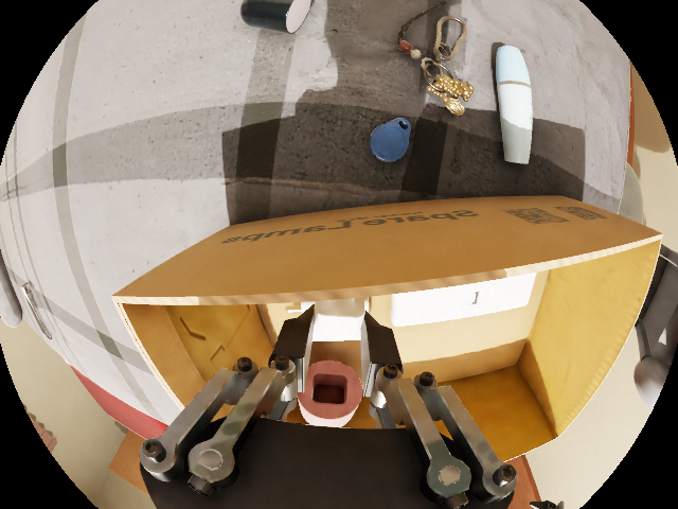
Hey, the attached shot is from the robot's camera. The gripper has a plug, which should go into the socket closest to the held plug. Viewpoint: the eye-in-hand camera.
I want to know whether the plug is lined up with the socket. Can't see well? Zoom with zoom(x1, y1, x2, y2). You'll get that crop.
zoom(250, 280, 410, 440)
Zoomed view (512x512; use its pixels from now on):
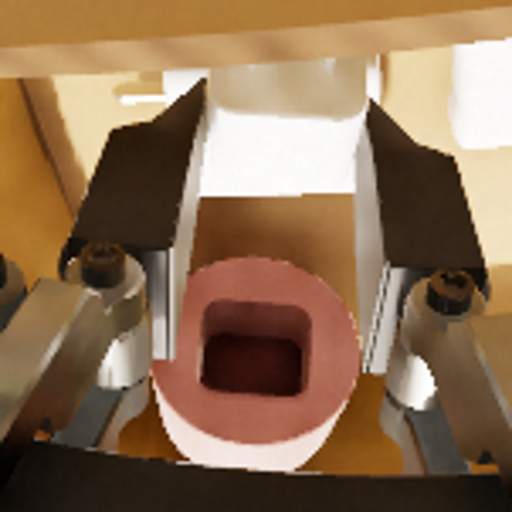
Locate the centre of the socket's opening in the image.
[254, 347]
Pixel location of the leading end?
[281, 133]
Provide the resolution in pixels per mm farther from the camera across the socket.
3.5
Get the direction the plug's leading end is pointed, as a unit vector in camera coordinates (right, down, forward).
[-0.05, 0.70, 0.72]
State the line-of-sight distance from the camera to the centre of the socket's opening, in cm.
20.7 cm
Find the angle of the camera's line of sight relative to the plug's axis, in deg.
28
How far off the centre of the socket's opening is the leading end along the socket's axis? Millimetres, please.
Can't tell exactly from this far: about 55 to 77 mm. A closer look would help.
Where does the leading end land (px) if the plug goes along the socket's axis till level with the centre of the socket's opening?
[262, 281]
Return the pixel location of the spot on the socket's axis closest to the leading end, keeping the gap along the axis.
[272, 219]
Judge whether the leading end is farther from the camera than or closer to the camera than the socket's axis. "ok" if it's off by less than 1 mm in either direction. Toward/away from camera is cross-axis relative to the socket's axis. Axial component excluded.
Farther
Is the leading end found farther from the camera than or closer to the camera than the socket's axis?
Farther
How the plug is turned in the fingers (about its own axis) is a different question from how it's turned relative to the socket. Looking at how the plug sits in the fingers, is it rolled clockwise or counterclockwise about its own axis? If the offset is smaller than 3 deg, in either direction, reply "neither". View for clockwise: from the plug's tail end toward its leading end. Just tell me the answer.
neither
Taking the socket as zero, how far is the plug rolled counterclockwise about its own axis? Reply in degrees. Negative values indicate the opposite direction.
+1
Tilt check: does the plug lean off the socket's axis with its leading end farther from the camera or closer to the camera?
Farther
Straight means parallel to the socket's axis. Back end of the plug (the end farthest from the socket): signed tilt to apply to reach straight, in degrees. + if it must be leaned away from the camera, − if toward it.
7°
